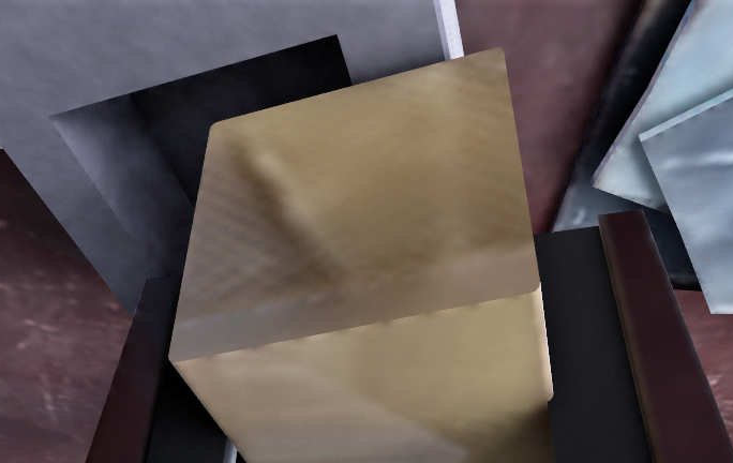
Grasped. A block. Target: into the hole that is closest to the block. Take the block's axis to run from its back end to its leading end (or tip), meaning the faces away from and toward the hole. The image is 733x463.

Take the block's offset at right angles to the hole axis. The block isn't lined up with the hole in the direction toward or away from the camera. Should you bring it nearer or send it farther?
Farther
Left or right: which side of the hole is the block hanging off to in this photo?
right
